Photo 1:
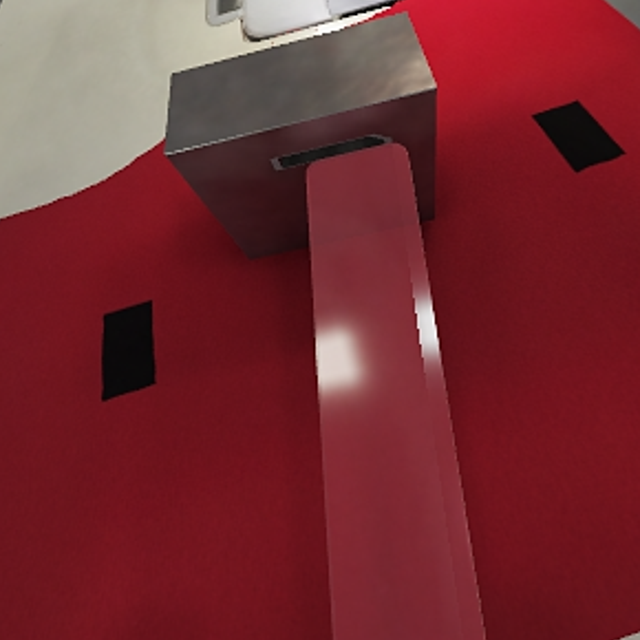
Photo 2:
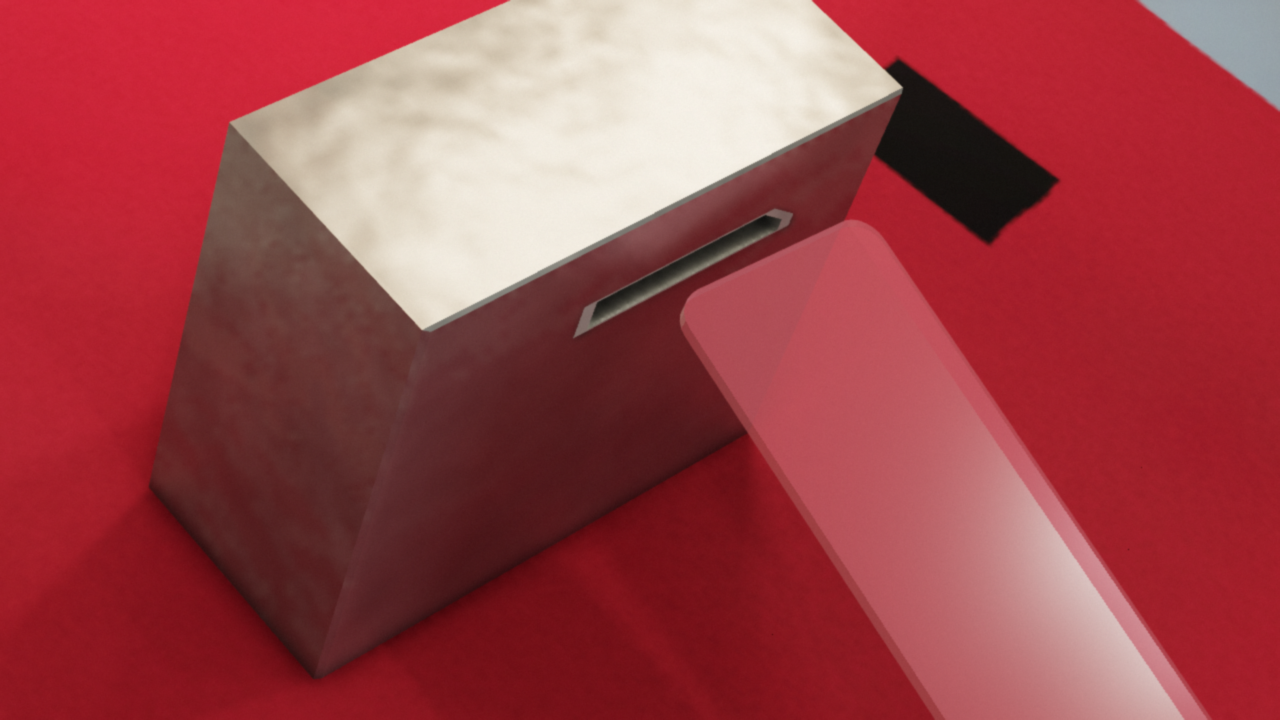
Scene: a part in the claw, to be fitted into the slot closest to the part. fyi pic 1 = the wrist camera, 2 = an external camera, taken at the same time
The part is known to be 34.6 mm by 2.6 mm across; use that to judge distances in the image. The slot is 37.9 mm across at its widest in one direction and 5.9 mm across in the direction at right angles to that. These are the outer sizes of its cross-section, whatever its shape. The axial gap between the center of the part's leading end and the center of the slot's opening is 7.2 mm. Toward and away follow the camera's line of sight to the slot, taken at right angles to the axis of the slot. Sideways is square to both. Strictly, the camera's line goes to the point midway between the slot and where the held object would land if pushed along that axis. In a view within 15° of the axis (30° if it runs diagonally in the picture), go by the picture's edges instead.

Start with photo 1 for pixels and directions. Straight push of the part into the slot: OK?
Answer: No. Swing the part's rear end 5° to the right and 10° nearer to the camera, pivoting on its leading end. Turn it 9° clockwise, as seen from its rear end. Shift the part 7.6 mm to the left and 4.6 mm further from the camera. Then push it straight in.
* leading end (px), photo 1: [354, 153]
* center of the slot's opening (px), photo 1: [331, 151]
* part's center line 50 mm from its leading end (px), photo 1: [370, 302]
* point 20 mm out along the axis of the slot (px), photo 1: [339, 196]
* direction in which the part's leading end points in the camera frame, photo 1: [-0.07, -0.93, 0.37]
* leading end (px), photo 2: [770, 258]
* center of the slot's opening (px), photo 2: [689, 264]
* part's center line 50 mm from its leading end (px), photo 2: [966, 551]
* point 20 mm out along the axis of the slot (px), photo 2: [784, 360]
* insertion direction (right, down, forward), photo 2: [-0.65, -0.67, 0.35]
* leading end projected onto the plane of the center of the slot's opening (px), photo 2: [736, 224]
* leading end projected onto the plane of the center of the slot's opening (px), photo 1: [351, 137]
